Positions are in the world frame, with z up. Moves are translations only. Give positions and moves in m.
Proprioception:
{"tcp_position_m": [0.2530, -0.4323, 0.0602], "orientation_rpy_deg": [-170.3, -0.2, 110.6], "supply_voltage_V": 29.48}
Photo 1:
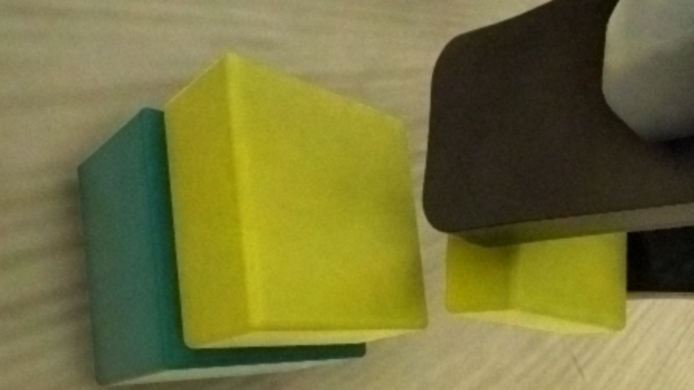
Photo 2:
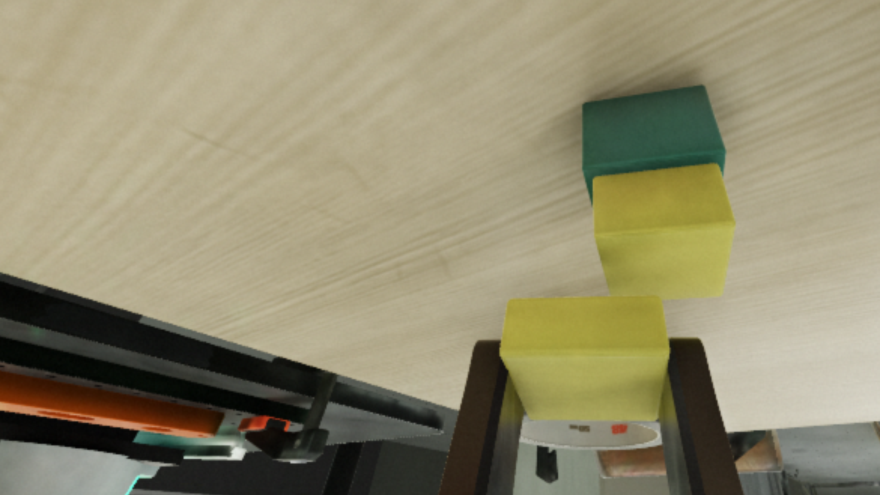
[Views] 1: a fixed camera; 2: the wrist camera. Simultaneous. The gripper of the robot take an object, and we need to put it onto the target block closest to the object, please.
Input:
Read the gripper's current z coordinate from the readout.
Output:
0.0602

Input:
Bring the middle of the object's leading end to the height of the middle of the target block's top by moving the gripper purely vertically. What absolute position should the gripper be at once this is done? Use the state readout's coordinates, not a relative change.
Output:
[0.2530, -0.4323, 0.0455]

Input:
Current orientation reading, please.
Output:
[-170.3, -0.2, 110.6]
